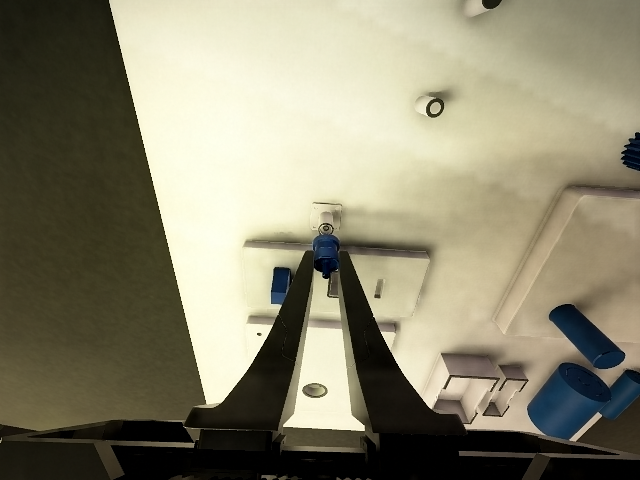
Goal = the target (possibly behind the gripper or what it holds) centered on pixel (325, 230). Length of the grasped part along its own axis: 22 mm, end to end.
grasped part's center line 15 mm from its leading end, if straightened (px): x=326, y=259

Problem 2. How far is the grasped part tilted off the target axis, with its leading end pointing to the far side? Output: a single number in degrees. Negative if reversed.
-16
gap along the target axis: 10.1 mm

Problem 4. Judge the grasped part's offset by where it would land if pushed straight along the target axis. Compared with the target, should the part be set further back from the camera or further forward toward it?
Further forward

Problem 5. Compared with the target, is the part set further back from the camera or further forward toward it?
Further back
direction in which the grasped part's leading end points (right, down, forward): [0.01, -0.72, 0.69]
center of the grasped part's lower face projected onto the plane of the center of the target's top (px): x=326, y=233
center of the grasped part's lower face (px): x=326, y=243
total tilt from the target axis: 16°
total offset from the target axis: 2.2 mm
